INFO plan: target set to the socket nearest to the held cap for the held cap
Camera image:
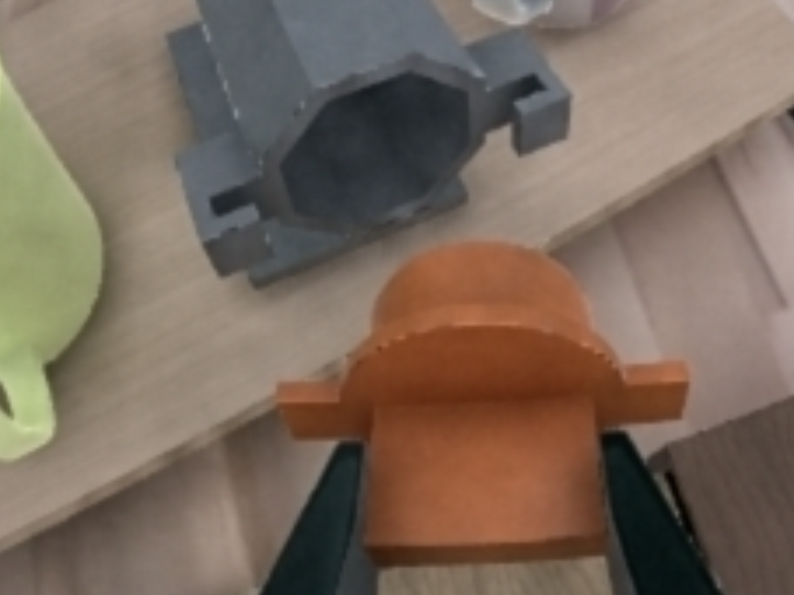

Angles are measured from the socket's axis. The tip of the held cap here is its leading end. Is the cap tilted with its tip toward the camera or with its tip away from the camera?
It's tilted 20° with its tip away from the camera.
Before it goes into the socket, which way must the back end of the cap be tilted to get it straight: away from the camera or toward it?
The back end must be tilted 20° away from the camera.
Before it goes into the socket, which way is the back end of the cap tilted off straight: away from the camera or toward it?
The back end is tilted 20° toward the camera.
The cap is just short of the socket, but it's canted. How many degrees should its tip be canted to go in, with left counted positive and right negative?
+21°
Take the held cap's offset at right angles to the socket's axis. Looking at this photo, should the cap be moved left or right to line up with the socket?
It should be moved left.
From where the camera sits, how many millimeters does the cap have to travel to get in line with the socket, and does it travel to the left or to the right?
2.2 mm, to the left
